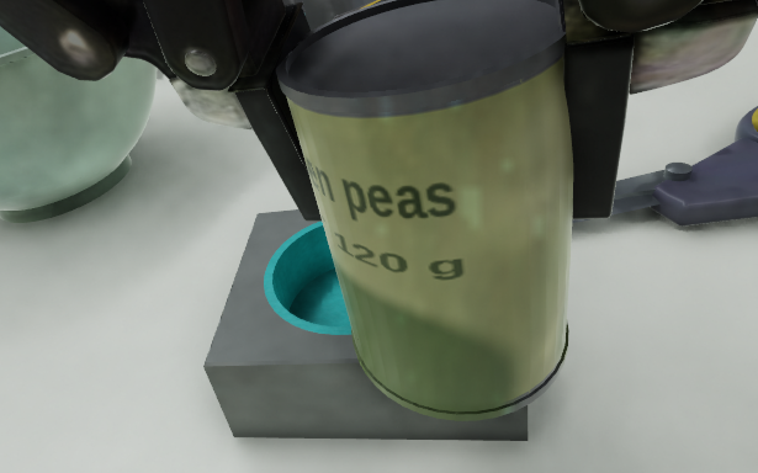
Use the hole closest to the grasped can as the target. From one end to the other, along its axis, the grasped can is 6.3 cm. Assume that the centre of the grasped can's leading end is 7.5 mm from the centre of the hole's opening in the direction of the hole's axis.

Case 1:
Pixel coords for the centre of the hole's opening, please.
(348, 265)

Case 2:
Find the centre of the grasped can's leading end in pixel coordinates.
(453, 323)

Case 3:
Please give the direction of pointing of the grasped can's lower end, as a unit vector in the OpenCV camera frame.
[0.26, 0.83, 0.50]

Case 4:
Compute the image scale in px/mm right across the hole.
3.7

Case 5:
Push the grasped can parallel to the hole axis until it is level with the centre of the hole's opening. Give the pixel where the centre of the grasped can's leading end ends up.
(455, 349)

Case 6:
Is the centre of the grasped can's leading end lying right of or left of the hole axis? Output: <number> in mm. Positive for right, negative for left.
21.7

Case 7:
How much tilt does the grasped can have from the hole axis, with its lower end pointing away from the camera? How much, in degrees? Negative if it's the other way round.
1.8

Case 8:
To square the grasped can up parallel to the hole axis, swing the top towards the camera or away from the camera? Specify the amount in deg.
Away, 1.8°

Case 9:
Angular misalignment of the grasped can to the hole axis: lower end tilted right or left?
Right

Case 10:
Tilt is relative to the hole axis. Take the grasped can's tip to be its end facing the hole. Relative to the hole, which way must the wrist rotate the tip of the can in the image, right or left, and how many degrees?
Left, 2.3 degrees

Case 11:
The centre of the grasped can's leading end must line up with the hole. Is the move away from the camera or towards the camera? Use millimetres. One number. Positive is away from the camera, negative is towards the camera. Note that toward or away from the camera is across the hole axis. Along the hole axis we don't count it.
32.1

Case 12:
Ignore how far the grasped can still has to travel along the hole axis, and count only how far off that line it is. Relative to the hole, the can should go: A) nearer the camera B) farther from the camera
B
